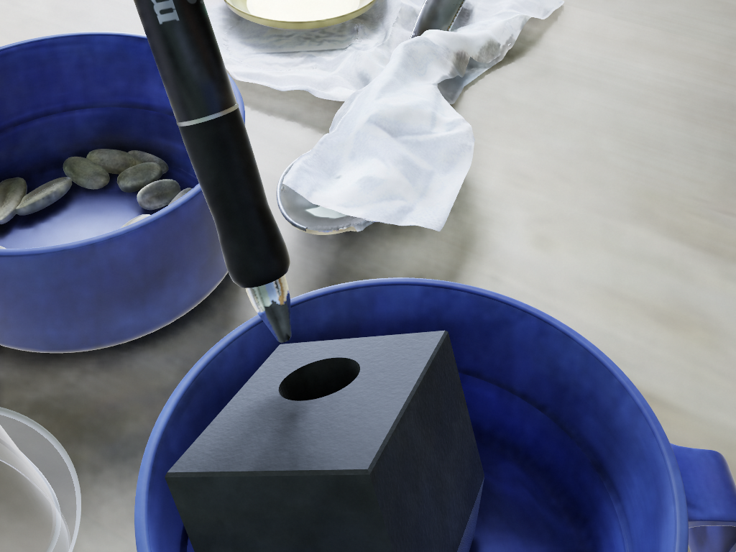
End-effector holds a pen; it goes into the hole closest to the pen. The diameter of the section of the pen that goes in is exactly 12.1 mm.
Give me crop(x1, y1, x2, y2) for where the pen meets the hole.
crop(60, 70, 460, 470)
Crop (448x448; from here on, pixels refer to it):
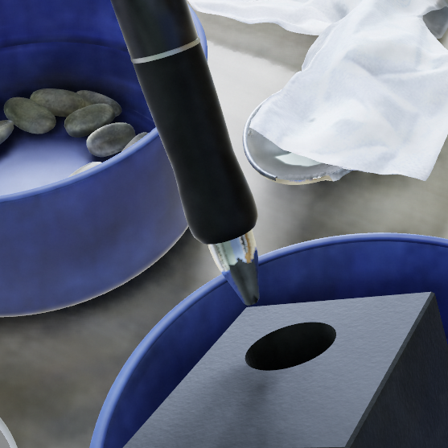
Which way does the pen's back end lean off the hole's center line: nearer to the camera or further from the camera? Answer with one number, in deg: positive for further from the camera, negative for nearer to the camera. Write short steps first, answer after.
Leading end at (252, 302)
50 mm back along its center line: (158, 28)
If it were straight, that would be at (162, 26)
The difference has a component of 0.4 px nearer to the camera
At about 0.62 px/mm, that's 0.4 / 0.62 = 0.6 mm
Its back end leans asin(0.6 / 50) = 1° that way, so its leading end points further from the camera
Answer: -1
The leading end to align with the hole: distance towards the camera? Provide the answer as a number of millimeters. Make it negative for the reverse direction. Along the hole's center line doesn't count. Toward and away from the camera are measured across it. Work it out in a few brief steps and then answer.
Leading end at (252, 302), hole at (290, 345)
Gap along the axis ≈ 9.8 mm
Pushed straight in, it lands at (267, 349)
Its miss has a component of 3.2 px further from the camera
Scale that way ≈ 2.35 px/mm
Offset = 3.2 / 2.35 = 1.4 mm
Answer: 1.4
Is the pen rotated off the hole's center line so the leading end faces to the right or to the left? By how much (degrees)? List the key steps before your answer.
Leading end at (252, 302)
50 mm back along its center line: (158, 28)
If it were straight, that would be at (162, 26)
The difference has a component of 4.5 px to the left
At about 6.29 px/mm, that's 4.5 / 6.29 = 0.7 mm
Its back end leans asin(0.7 / 50) = 1° that way, so its leading end points to the right
Answer: right, 1°
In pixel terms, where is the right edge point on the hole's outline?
(335, 330)
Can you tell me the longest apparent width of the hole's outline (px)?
95 px
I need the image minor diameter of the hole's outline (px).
40 px
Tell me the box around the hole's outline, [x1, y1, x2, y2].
[245, 322, 336, 370]
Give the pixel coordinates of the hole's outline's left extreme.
(245, 360)
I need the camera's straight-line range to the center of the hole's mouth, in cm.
17.8 cm
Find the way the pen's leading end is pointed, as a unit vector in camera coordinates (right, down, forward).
[0.27, 0.90, 0.35]
